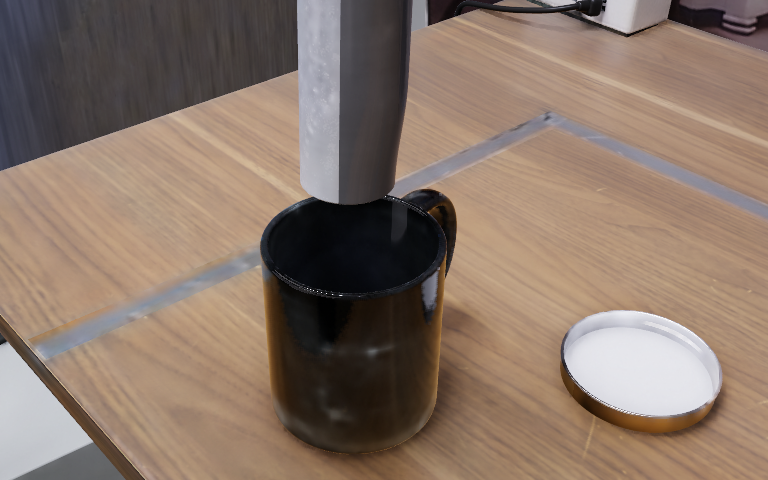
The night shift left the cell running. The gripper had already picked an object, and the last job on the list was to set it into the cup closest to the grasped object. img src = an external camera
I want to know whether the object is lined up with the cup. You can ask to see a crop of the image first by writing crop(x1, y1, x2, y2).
crop(180, 0, 540, 360)
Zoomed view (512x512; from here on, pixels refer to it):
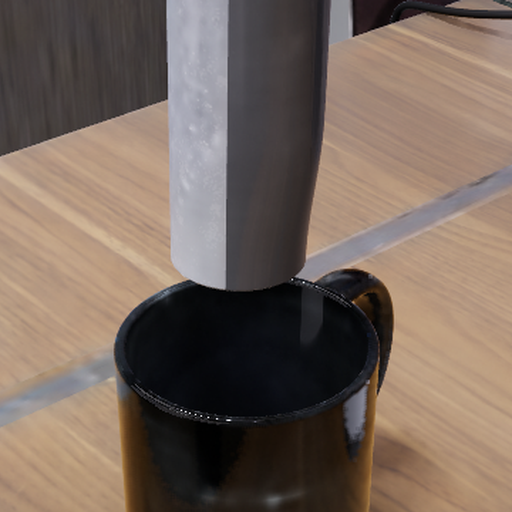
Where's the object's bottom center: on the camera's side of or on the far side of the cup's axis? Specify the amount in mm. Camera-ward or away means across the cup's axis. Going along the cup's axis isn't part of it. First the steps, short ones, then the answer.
Bottom at (238, 258), cup at (247, 340)
Gap along the axis ≈ 27.3 mm
Pushed straight in, it lands at (239, 325)
Its miss has a component of 14.7 px away from the camera
Scale that way ≈ 1.63 px/mm
Offset = 14.7 / 1.63 = 9.0 mm
So: 9.0 mm to the far side
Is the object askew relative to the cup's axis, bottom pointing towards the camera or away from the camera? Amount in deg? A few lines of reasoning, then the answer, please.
If it were straight, the object would be seen about 59° from end-on
It's seen about 60° from end-on
Its upper end leans 60 - 59 = 1° away from the camera, so its bottom points towards the camera
So: 1 degree towards
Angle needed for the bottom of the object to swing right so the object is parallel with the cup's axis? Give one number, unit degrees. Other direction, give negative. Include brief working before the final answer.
Bottom at (238, 258)
50 mm back along its center line: (241, 121)
If it were straight, that would be at (237, 123)
The difference has a component of 3.8 px right
At about 3.15 px/mm, that's 3.8 / 3.15 = 1.2 mm
Its upper end leans asin(1.2 / 50) = 1° that way, so its bottom points left
So: +1
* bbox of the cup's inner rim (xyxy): [123, 275, 368, 415]
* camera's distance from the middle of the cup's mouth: 44.9 cm
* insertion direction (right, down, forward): [-0.02, 0.82, 0.57]
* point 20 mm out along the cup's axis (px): (247, 291)
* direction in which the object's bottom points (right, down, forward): [-0.04, 0.84, 0.55]
